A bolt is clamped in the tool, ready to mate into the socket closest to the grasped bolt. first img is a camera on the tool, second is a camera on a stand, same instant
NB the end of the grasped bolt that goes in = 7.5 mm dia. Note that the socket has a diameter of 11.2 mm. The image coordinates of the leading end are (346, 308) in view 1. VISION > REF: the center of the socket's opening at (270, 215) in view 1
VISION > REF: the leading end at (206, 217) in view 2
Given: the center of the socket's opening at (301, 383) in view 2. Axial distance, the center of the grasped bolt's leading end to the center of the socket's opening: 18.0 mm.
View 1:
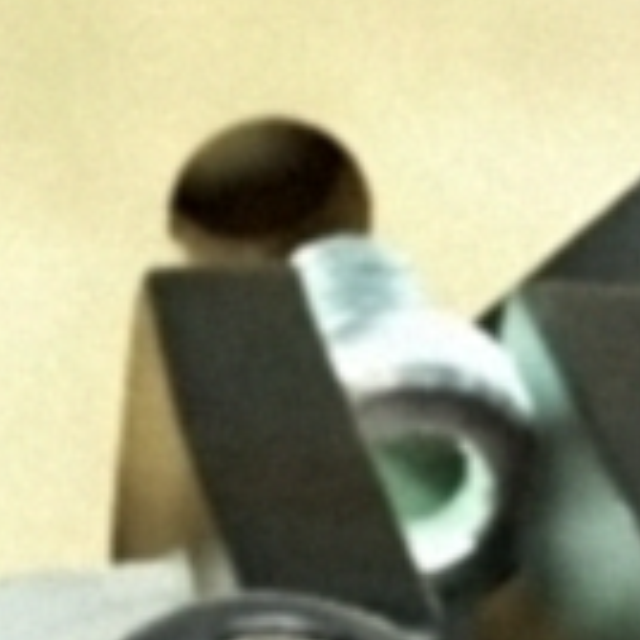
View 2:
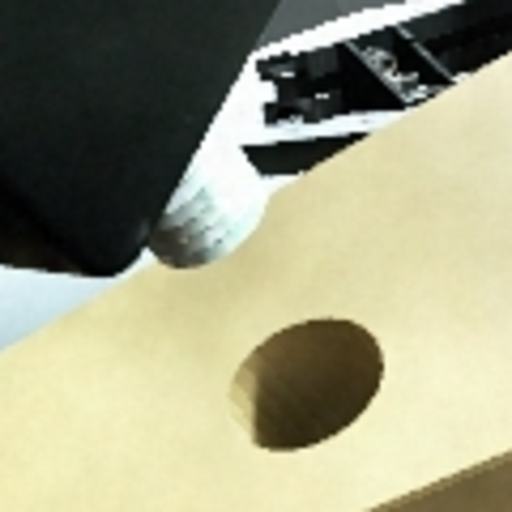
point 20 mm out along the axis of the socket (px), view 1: (306, 334)
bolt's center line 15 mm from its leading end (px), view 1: (388, 422)
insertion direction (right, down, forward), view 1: [0.02, -0.29, 0.96]
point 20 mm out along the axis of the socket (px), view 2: (157, 205)
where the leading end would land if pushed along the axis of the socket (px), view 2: (333, 379)
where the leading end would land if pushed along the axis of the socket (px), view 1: (310, 203)
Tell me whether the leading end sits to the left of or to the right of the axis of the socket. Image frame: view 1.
right
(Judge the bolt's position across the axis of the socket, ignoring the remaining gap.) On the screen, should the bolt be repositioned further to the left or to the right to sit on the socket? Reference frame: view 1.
It should be repositioned further to the left.
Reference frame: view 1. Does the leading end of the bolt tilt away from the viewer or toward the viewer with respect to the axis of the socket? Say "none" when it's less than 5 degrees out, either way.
none
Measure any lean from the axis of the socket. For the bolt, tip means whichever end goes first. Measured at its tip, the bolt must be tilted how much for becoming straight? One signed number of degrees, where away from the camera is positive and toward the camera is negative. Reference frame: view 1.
+2°
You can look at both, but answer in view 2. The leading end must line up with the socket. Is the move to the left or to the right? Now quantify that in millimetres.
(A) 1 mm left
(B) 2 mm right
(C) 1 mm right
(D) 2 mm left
D
